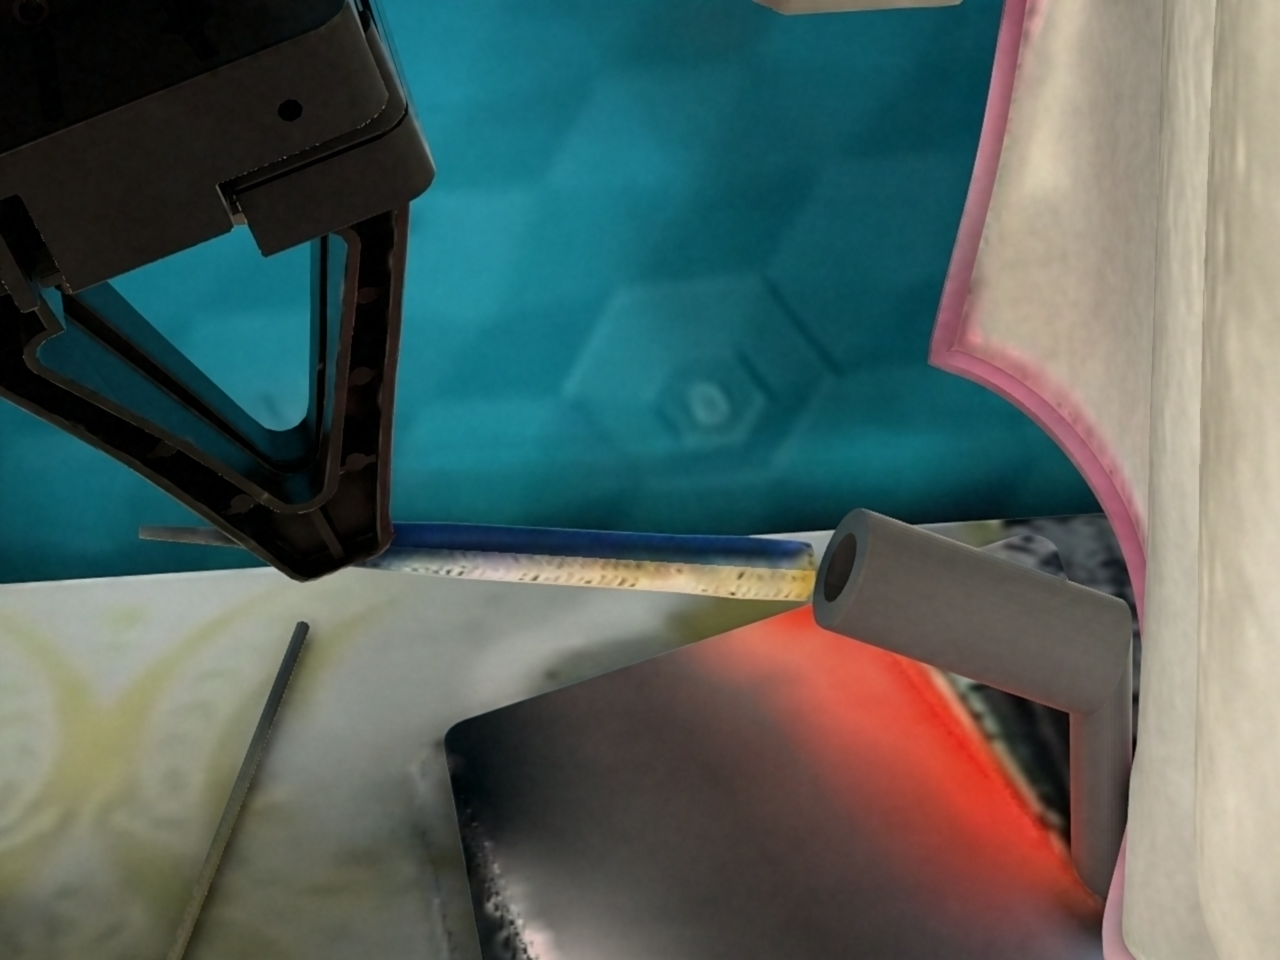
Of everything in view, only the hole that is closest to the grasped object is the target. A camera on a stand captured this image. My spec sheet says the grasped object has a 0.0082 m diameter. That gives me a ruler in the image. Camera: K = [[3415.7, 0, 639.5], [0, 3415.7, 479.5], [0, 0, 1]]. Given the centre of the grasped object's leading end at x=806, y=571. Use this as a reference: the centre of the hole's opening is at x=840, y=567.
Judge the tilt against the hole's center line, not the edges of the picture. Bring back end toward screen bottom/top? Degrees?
Toward screen top, 15°

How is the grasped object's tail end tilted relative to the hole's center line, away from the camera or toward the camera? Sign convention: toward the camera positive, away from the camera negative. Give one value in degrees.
-1

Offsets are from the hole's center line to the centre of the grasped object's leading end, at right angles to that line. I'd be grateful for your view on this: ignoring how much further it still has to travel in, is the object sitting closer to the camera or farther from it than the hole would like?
farther

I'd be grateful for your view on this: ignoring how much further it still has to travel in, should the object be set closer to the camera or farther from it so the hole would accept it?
closer

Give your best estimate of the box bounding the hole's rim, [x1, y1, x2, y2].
[823, 533, 856, 602]

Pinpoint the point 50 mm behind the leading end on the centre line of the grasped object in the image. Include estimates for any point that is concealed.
x=441, y=549

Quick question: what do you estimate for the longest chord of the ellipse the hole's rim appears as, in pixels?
73 px

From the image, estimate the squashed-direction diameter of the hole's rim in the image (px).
24 px

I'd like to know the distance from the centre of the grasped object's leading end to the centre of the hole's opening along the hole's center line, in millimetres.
4.1 mm

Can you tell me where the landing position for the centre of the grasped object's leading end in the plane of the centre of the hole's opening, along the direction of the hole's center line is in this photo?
x=833, y=580
